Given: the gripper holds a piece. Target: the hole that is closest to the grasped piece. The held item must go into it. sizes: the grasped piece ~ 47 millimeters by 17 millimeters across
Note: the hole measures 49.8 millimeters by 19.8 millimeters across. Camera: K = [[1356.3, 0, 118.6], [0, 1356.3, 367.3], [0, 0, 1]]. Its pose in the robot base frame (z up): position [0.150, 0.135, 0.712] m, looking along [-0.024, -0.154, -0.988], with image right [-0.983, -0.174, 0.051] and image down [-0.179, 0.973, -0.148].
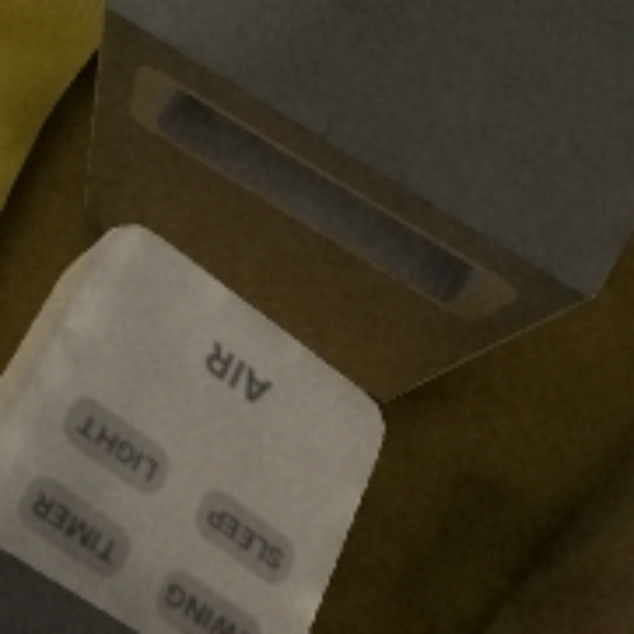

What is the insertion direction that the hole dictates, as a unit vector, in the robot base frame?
[-0.37, -0.93, 0.00]

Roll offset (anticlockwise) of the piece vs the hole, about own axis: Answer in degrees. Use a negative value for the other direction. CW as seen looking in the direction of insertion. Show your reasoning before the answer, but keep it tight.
Across its leading end, its midline runs from (109, 235) to (355, 420)
Matched to the hole, that would run from (94, 256) to (376, 405)
So it's rolled about 16° clockwise
Answer: -16

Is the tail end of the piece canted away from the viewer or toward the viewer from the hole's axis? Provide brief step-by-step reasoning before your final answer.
If it were straight, the piece would be seen about 77° from end-on
It's seen about 56° from end-on
Its tail end leans 77 - 56 = 21° toward the viewer, so its leading end points away from the viewer
Answer: toward

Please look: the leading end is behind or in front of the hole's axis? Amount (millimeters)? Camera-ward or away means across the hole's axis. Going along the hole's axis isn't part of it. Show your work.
Leading end at (235, 330), hole at (313, 199)
Gap along the axis ≈ 21.7 mm
Pushed straight in, it lands at (315, 199)
Its miss has a component of 0.7 px toward the viewer
Scale that way ≈ 2.4 px/mm
Offset = 0.7 / 2.4 = 0.3 mm
Answer: 0.3 mm in front

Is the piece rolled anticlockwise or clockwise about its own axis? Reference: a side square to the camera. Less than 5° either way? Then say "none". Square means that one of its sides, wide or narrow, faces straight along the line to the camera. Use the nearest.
clockwise

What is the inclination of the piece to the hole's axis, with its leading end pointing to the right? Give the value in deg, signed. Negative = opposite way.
-4

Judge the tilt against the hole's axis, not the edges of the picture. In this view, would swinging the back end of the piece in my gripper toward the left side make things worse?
No

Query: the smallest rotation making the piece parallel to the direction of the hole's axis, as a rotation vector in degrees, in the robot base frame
[-20, 8, -4]

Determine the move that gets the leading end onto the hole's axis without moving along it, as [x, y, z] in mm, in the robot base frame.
[0.2, -0.1, -0.3]
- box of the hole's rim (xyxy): [154, 80, 492, 306]
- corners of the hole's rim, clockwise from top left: (166, 80), (492, 277), (447, 306), (154, 129)
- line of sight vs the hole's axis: 71°
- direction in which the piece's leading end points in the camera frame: [0.41, -0.76, 0.51]
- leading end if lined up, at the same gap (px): (234, 330)
